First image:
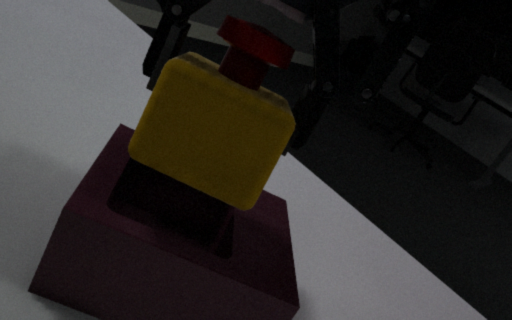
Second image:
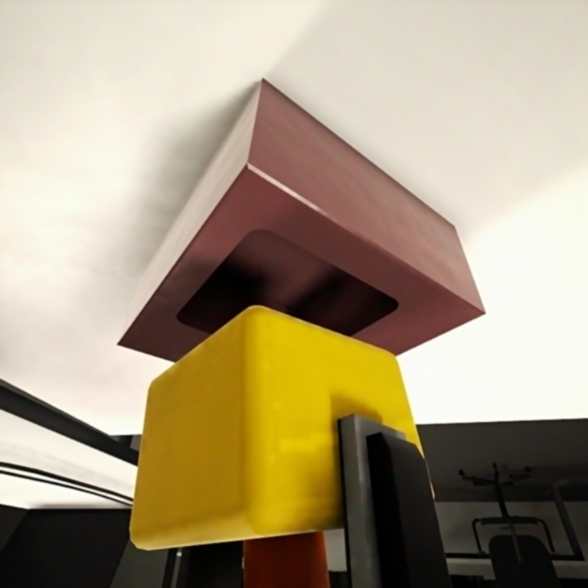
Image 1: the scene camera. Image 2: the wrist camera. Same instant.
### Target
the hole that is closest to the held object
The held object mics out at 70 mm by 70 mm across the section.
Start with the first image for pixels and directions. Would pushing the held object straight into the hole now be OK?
Not yet. Tilt the held object's back end 7.7° nearer to the camera, pivoting on its leading end. Roll it 4.6° anticlockwise, as seen from its back end. Shift the held object 4.5 mm further from the camera. Then guide it straight in.

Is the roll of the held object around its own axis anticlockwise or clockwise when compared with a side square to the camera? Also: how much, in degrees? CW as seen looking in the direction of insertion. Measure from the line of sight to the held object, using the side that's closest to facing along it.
0.9° anticlockwise
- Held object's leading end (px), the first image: (194, 168)
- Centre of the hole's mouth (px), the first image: (178, 202)
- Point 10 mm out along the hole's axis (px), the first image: (185, 188)
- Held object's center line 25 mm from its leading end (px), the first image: (213, 129)
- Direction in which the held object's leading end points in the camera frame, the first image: [-0.45, 0.86, 0.23]
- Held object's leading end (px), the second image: (272, 363)
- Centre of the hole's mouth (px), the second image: (283, 312)
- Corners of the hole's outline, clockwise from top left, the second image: (256, 222), (405, 304), (299, 366), (171, 319)
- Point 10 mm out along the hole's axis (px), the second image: (282, 332)
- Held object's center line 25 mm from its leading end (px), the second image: (277, 431)
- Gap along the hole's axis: 26.0 mm
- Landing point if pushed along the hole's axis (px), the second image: (276, 308)
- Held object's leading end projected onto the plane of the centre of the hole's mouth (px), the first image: (175, 205)
